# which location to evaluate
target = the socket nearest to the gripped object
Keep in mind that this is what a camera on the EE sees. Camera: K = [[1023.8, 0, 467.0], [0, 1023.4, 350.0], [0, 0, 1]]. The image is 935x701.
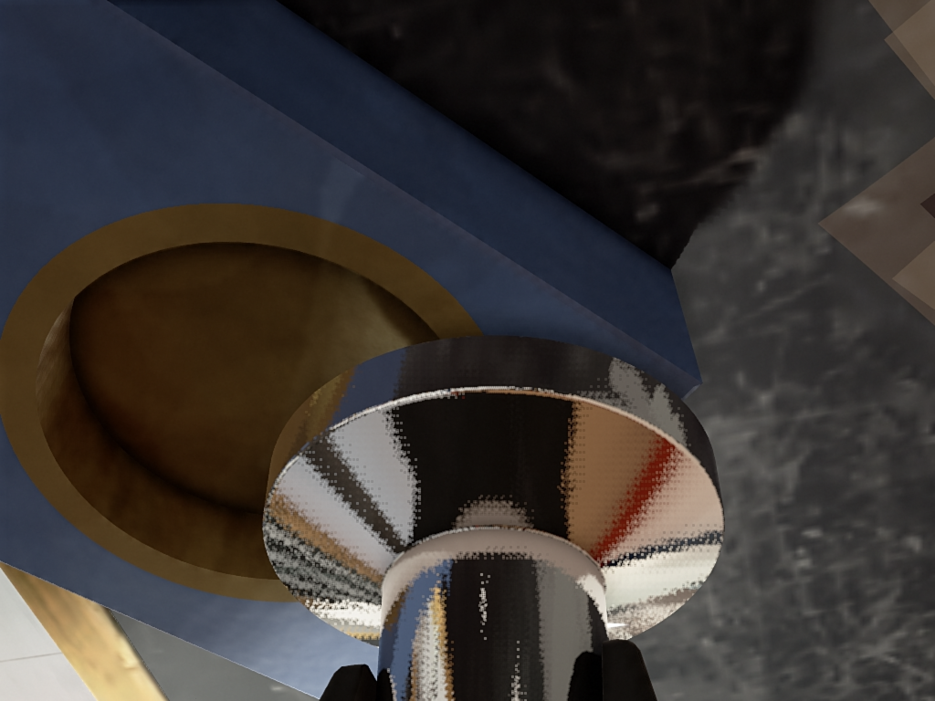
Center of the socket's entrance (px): [257, 431]
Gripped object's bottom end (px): [492, 496]
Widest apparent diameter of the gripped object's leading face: 447 px
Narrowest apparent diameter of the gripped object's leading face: 281 px
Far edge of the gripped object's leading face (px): [458, 615]
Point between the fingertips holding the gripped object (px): [494, 679]
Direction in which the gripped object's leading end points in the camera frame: [0.01, -0.69, 0.73]

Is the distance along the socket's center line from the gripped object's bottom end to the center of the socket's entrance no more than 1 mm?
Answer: No
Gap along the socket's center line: 17.0 mm
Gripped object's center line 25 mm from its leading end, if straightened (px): [493, 657]
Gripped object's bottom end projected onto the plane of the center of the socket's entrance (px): [491, 412]

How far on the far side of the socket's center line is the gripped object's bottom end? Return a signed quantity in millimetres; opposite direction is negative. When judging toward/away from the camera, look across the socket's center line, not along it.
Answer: -9.2

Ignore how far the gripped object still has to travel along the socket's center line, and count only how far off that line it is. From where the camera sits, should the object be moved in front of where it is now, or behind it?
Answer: behind

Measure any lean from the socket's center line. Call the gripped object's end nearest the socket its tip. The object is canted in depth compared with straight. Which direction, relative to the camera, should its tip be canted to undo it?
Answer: Away from the camera

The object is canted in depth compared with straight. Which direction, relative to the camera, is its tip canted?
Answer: Toward the camera

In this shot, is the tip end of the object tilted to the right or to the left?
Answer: It's tilted to the left.

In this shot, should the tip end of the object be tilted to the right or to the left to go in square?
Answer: It should be tilted to the right.
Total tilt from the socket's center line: 8°
